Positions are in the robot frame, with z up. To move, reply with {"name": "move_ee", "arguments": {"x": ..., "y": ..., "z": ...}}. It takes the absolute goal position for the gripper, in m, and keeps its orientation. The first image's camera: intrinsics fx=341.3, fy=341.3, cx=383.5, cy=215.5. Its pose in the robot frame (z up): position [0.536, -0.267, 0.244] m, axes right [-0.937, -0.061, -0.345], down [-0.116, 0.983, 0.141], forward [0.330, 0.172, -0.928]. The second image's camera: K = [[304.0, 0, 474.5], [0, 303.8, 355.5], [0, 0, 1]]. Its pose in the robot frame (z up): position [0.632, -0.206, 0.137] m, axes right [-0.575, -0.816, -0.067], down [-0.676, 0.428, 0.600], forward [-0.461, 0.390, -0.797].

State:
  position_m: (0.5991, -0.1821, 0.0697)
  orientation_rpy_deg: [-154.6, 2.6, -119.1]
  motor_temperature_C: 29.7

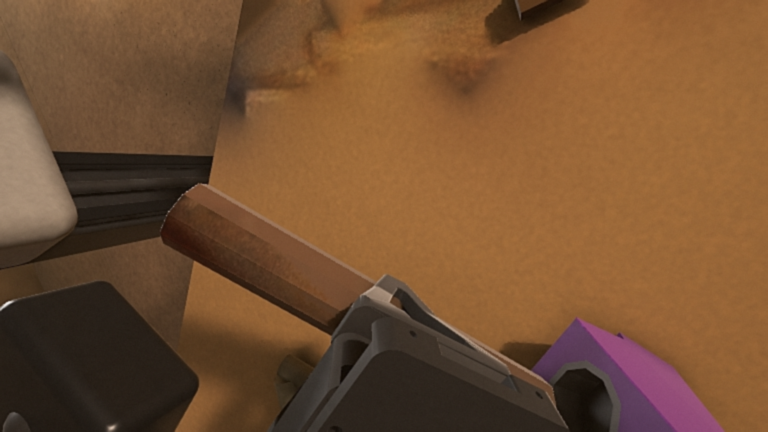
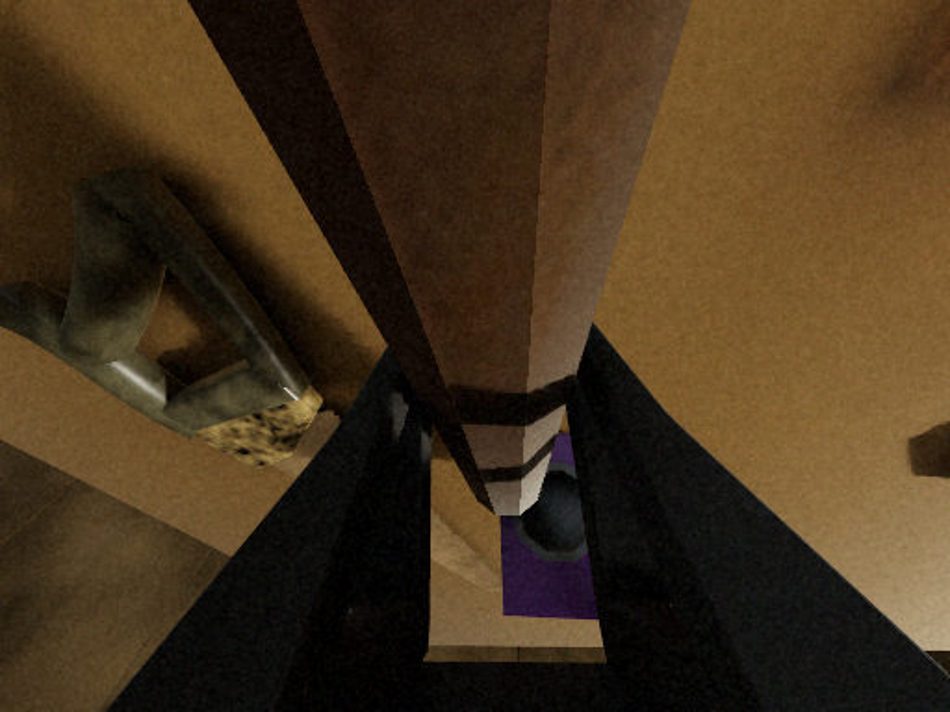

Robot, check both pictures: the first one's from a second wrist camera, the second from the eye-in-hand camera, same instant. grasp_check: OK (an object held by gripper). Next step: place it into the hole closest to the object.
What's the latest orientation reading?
[-154.6, 2.6, -119.1]

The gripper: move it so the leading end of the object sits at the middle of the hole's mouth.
{"name": "move_ee", "arguments": {"x": 0.5796, "y": -0.1984, "z": 0.0803}}
